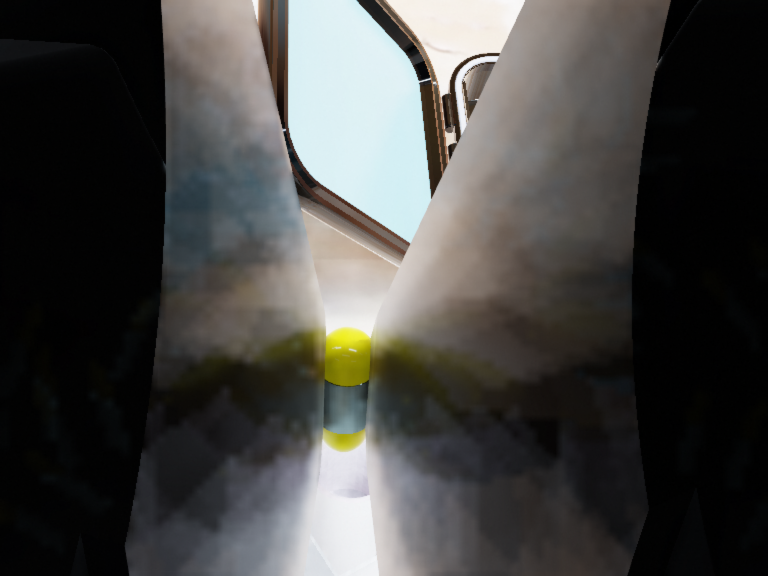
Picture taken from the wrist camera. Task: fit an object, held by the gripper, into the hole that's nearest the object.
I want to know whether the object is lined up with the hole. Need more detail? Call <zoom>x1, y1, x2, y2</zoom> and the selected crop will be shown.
<zoom>140, 216, 500, 576</zoom>
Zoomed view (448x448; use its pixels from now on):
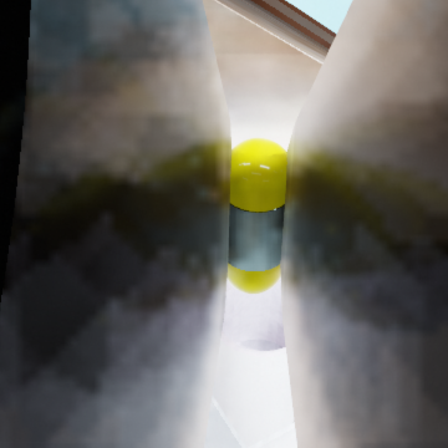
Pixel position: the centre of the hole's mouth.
(262, 313)
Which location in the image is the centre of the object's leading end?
(252, 284)
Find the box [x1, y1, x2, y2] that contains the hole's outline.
[216, 280, 308, 350]
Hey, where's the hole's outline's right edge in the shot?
(308, 317)
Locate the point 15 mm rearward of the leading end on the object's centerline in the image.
(257, 191)
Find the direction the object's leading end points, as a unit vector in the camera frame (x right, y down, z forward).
[-0.07, 0.85, 0.52]
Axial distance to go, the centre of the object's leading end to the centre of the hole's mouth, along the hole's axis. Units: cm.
1.32 cm
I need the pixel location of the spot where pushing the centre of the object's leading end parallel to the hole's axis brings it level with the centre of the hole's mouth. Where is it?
(246, 354)
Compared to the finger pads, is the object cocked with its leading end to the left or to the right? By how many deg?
0°
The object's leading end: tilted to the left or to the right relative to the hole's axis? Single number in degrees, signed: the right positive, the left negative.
+1
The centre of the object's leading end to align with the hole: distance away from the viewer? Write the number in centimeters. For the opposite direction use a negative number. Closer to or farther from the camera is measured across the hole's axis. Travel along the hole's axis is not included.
+0.74
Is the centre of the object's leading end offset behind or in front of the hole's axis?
In front
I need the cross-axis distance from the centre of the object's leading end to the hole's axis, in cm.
0.76 cm
